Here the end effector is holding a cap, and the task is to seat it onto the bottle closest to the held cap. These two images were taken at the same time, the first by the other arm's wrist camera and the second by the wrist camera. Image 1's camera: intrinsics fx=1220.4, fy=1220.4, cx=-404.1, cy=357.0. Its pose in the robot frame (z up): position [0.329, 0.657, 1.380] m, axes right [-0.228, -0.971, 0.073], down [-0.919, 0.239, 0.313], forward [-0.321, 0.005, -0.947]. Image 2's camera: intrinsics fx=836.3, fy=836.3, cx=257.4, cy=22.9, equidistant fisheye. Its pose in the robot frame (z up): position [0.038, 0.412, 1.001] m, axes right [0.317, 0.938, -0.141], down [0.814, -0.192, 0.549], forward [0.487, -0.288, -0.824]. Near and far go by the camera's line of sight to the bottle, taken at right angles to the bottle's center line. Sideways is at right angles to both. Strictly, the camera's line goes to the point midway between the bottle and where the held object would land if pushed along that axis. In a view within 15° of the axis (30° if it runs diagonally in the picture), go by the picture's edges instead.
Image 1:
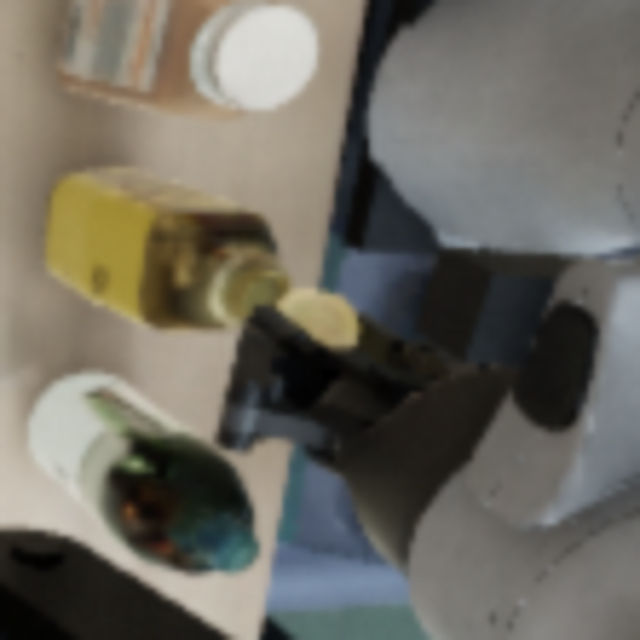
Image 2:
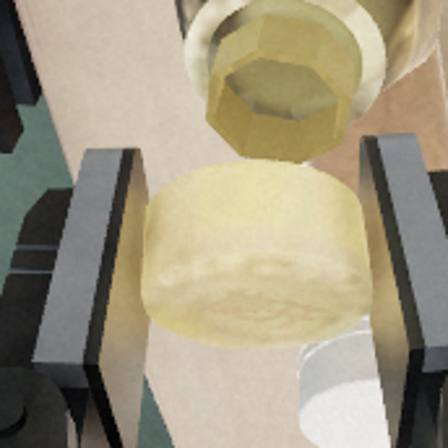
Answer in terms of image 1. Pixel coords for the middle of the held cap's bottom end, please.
[304, 325]
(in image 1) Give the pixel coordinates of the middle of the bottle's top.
[268, 299]
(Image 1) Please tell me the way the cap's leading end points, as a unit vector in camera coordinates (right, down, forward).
[0.06, -0.10, 0.99]
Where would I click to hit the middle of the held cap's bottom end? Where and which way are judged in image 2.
[253, 217]
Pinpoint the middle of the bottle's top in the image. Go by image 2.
[277, 111]
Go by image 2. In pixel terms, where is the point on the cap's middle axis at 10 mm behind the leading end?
[254, 282]
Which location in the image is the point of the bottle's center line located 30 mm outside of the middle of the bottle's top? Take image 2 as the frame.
[249, 250]
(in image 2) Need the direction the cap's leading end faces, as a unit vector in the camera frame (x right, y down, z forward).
[-0.01, -0.71, 0.70]
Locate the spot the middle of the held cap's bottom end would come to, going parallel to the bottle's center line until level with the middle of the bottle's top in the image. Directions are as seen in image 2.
[277, 96]
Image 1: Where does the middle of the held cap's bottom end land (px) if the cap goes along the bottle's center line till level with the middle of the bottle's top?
[266, 307]
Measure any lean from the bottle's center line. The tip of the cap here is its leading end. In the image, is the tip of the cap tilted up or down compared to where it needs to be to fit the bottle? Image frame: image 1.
down
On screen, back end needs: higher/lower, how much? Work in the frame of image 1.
Lower, 8°
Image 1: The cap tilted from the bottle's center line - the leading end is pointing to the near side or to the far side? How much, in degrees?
far side, 12 degrees
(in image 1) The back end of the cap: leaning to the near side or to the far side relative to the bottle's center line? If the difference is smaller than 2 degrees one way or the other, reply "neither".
near side
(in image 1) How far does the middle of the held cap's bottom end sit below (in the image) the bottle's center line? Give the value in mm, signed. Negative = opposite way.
3.1
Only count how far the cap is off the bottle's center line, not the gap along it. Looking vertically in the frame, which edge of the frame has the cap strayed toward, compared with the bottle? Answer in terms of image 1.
The bottom edge
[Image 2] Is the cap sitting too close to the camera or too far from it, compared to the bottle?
Too close
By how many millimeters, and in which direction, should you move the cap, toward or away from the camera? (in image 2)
3.3 mm away from the camera
